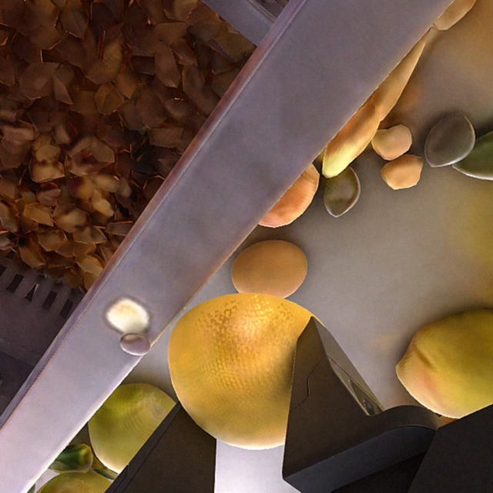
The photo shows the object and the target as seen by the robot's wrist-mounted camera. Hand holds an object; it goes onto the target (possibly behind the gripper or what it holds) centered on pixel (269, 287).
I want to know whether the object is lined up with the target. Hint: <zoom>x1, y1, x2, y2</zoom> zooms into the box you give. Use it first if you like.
<zoom>140, 220, 400, 480</zoom>
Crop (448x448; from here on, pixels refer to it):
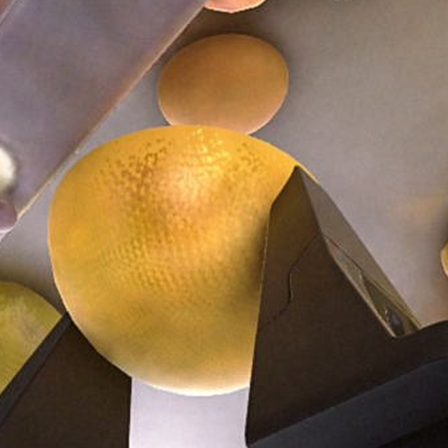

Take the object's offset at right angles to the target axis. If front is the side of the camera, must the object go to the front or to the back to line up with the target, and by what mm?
To the front, 4 mm.

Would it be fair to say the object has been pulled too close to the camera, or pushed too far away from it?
pushed

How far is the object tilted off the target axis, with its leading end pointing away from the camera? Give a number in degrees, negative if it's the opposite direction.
-3

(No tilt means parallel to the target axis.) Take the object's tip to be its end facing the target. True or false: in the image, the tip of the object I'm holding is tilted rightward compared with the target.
False

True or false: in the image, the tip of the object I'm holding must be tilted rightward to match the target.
True

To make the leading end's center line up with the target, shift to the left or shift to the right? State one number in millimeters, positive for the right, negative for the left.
7
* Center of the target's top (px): (223, 116)
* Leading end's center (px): (188, 235)
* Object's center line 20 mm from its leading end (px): (192, 320)
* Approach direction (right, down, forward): [0.02, -0.55, 0.84]
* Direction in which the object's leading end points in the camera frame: [-0.03, -0.60, 0.80]
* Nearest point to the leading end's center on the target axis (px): (225, 223)
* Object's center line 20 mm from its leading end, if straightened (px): (186, 315)
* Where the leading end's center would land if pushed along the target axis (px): (191, 128)
